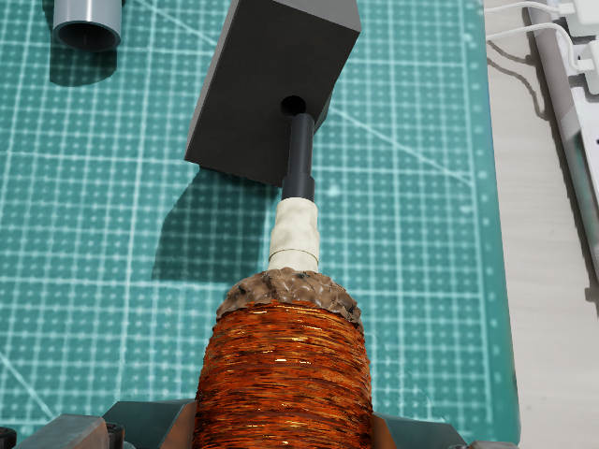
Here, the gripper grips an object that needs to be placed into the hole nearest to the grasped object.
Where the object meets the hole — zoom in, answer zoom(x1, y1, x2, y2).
zoom(230, 60, 370, 200)
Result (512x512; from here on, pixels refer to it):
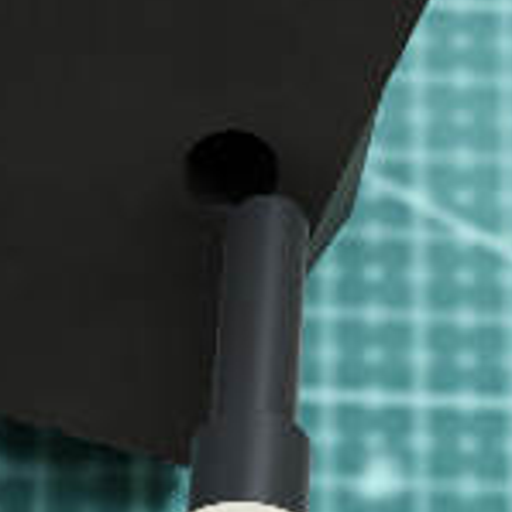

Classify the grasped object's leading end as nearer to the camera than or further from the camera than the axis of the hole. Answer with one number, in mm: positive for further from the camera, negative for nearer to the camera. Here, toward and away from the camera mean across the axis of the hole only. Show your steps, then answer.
Leading end at (267, 217), hole at (231, 171)
Gap along the axis ≈ 2.4 mm
Pushed straight in, it lands at (267, 199)
Its miss has a component of 29.2 px further from the camera
Scale that way ≈ 10.62 px/mm
Offset = 29.2 / 10.62 = 2.7 mm
=> 2.7

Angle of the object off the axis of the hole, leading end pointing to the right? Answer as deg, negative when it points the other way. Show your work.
Leading end at (267, 217)
20 mm back along its center line: (254, 415)
If it were straight, that would be at (275, 373)
The difference has a component of 22.1 px to the left
At about 13.63 px/mm, that's 22.1 / 13.63 = 1.6 mm
Its rear end leans asin(1.6 / 20) = 5° that way, so its leading end points to the right
=> 5

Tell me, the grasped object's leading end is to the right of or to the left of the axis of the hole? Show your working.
Leading end at (267, 217), hole at (231, 171)
Gap along the axis ≈ 2.4 mm
Pushed straight in, it lands at (267, 199)
Its miss has a component of 34.8 px to the right
Scale that way ≈ 12.66 px/mm
Offset = 34.8 / 12.66 = 2.7 mm
=> Right

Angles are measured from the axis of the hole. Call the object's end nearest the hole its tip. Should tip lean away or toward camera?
away

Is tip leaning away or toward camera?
toward
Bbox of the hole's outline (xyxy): [183, 130, 279, 212]
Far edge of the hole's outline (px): (232, 212)
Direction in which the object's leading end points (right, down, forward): [0.05, -0.83, 0.56]
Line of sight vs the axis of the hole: 33°
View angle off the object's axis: 47°
